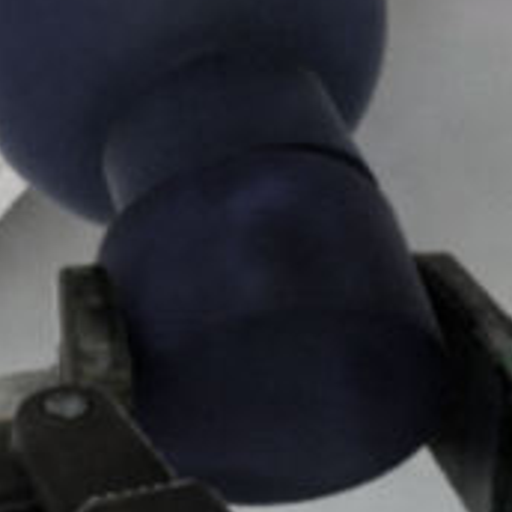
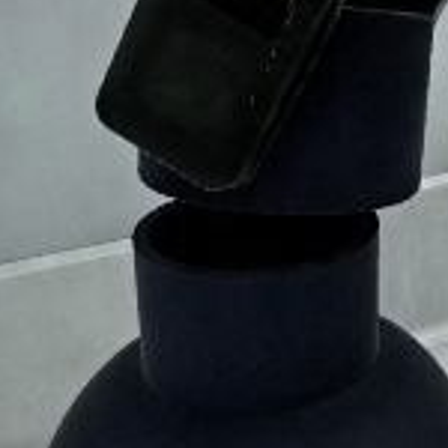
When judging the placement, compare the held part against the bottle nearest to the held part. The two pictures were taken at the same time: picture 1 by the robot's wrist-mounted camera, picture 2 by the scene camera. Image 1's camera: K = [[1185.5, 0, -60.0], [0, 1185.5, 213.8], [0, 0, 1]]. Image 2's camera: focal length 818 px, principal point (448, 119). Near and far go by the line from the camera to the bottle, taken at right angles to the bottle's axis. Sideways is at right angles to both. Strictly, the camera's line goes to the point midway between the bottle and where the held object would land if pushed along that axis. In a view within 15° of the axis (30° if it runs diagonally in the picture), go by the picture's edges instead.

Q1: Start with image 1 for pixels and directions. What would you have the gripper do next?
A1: Swing the held part's rear end 7° to the right and 4° further from the camera, pivoting on its leading end. Shift the held part 3.1 mm to the right and 3.5 mm further from the camera. Then push it straight on.

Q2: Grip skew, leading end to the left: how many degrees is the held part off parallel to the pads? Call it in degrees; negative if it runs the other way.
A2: 0
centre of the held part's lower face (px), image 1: (243, 259)
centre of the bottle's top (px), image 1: (258, 237)
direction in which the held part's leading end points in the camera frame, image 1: [0.02, -0.69, 0.72]
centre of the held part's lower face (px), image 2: (283, 180)
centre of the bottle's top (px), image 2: (259, 223)
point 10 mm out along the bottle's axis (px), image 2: (256, 161)
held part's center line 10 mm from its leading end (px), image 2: (287, 117)
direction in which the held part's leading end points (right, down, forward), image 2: [-0.09, 0.99, 0.13]
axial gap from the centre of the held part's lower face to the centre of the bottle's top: 5.7 mm
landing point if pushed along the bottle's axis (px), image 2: (284, 215)
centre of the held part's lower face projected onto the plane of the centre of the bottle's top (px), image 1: (231, 231)

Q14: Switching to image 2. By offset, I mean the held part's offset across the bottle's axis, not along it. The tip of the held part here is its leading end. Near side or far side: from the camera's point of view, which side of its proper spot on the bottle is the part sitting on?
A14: Far side

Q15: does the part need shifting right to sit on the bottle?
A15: no
